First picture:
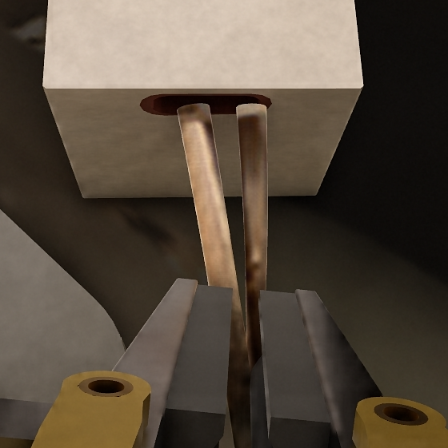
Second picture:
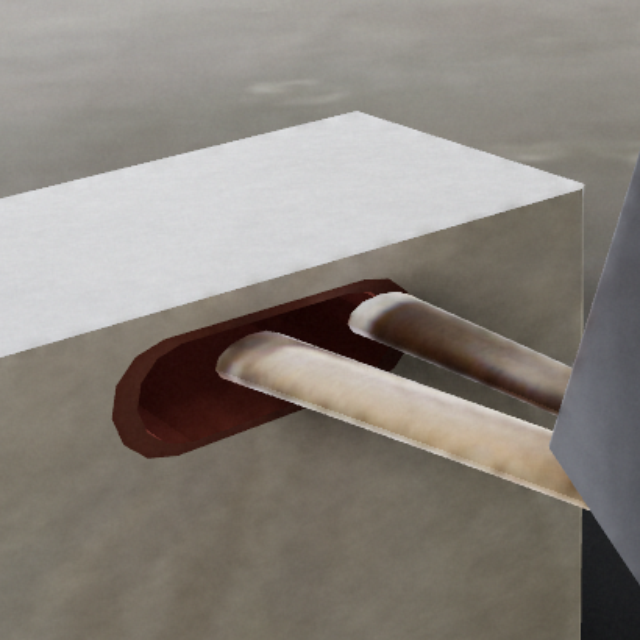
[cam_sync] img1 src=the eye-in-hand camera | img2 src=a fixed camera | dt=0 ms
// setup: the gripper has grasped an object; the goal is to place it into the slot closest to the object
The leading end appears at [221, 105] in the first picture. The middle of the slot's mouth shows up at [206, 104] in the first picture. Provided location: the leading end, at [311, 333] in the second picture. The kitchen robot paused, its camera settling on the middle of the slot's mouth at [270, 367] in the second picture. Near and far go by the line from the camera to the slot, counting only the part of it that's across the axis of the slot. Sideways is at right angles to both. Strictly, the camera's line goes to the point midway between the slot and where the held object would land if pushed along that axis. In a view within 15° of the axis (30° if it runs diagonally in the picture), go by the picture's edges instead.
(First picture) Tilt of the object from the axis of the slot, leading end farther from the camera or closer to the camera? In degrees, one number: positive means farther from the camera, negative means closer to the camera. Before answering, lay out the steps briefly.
If it were straight, the object would be seen about 62° from end-on
It's seen about 60° from end-on
Its back end leans 62 - 60 = 2° closer to the camera, so its leading end points farther from the camera
=> 2

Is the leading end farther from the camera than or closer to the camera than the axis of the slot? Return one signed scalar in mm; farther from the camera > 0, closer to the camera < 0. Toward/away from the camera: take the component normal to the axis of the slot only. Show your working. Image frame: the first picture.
The first picture: leading end at [221, 105], slot at [206, 104]
The second picture: leading end at [311, 333], slot at [270, 367]
Let g be the gap along the axis, d the offset away from the first picture's camera, and s the offset to the right in the first picture
s ≈ 3.8 mm
In the first picture it looks 0.1 mm out along the axis: 0.89 g + 0.47 d - 0.01 s = 0.1
In the second picture it looks -4.6 mm across the axis (down is positive): 0.73 d - 0.69 s = -4.6
Solving: g = 1.6 mm, d = -2.7 mm
=> -2.7

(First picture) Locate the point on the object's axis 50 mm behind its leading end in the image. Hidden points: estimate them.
[242, 302]

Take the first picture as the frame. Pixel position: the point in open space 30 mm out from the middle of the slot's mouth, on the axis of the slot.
[208, 218]

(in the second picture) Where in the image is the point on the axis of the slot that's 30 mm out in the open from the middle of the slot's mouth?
[472, 483]

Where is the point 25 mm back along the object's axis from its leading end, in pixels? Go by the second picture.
[496, 405]

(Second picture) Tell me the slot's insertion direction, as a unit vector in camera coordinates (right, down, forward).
[-0.51, -0.34, 0.79]

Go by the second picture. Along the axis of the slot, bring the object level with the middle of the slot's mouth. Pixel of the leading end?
[302, 328]

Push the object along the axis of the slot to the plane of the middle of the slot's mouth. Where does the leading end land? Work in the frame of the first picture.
[221, 99]

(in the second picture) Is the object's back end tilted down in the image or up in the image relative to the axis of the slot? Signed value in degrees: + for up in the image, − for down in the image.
4

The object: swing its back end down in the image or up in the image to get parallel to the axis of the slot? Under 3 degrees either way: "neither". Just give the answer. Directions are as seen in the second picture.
Down
